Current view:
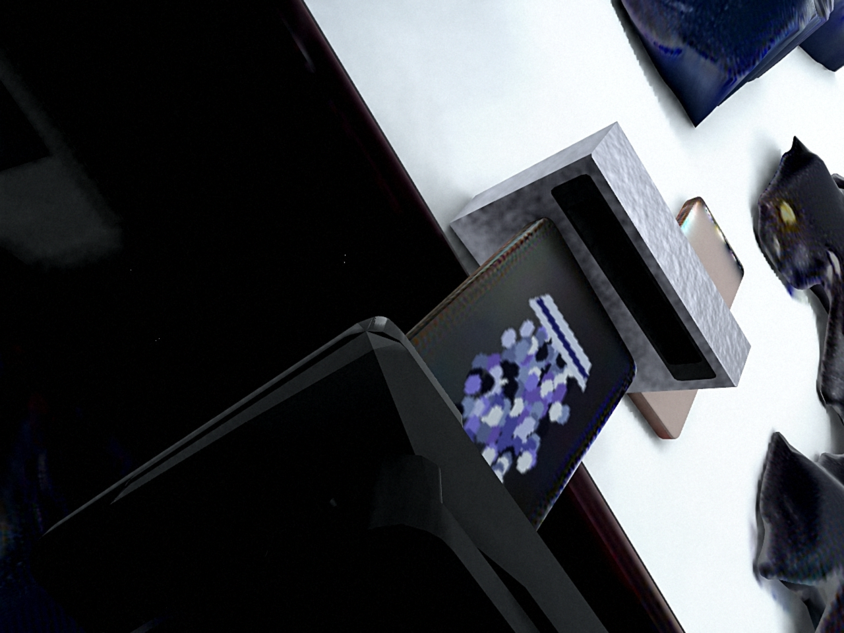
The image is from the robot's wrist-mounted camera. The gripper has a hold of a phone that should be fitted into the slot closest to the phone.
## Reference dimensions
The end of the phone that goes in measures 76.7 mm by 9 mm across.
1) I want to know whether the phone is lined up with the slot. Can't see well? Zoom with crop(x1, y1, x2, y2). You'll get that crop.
crop(330, 60, 780, 510)
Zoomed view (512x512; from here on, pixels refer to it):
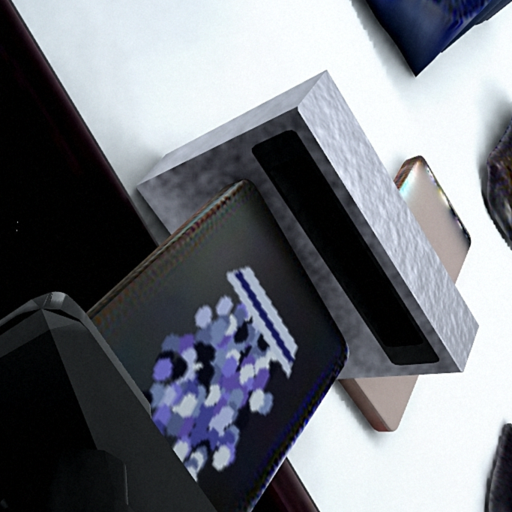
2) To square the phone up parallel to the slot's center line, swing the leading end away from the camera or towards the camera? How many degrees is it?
Towards, 4°
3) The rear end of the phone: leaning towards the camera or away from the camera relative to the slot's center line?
Towards
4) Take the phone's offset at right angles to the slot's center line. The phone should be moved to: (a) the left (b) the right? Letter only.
b
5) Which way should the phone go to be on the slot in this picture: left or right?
right
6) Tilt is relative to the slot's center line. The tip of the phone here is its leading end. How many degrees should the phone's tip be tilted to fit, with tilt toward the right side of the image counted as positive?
-5°
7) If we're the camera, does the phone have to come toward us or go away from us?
toward us
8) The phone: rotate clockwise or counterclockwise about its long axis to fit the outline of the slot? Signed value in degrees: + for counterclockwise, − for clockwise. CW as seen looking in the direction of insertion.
-1
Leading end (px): [294, 268]
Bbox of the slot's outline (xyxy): [267, 153, 425, 347]
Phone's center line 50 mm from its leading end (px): [221, 354]
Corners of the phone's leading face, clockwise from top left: [233, 185], [253, 176], [352, 348], [330, 350]
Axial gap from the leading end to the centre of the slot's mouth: 7 mm
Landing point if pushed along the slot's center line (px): [301, 256]
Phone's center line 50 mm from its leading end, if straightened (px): [231, 368]
